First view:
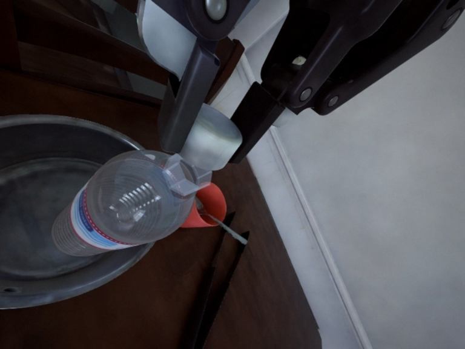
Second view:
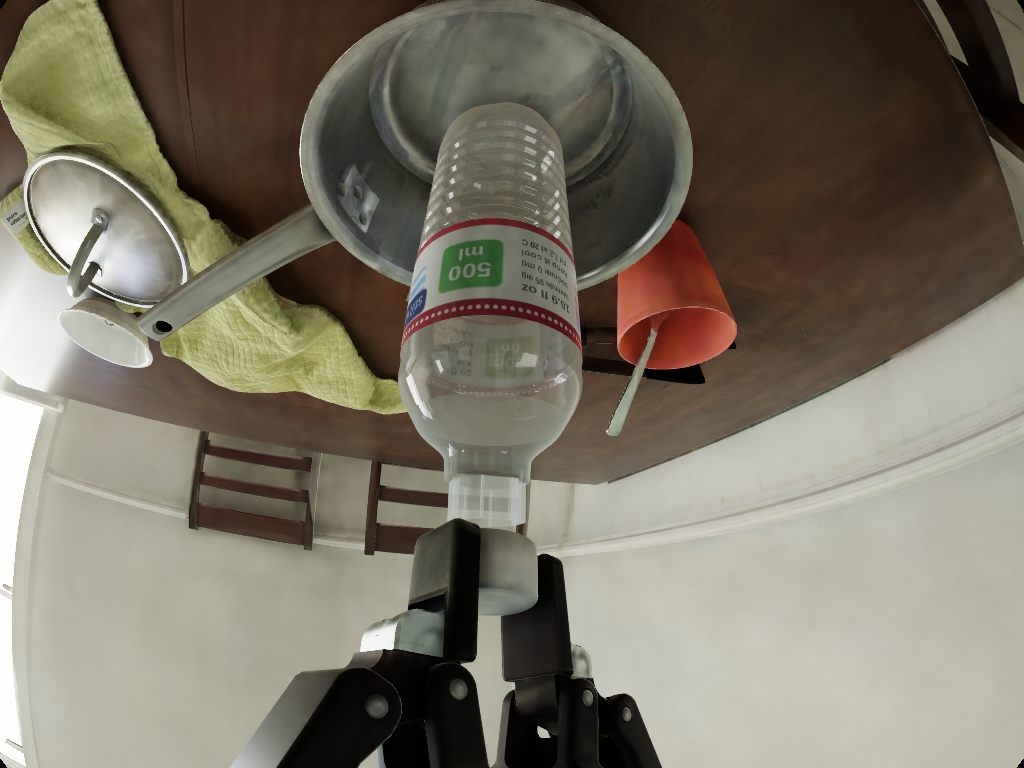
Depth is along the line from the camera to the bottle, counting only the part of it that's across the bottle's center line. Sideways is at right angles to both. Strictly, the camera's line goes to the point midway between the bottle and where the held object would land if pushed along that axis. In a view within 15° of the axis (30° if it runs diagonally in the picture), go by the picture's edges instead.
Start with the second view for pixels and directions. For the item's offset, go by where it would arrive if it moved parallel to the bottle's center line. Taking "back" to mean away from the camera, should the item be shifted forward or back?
back
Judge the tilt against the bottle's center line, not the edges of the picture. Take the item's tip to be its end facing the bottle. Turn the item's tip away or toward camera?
toward
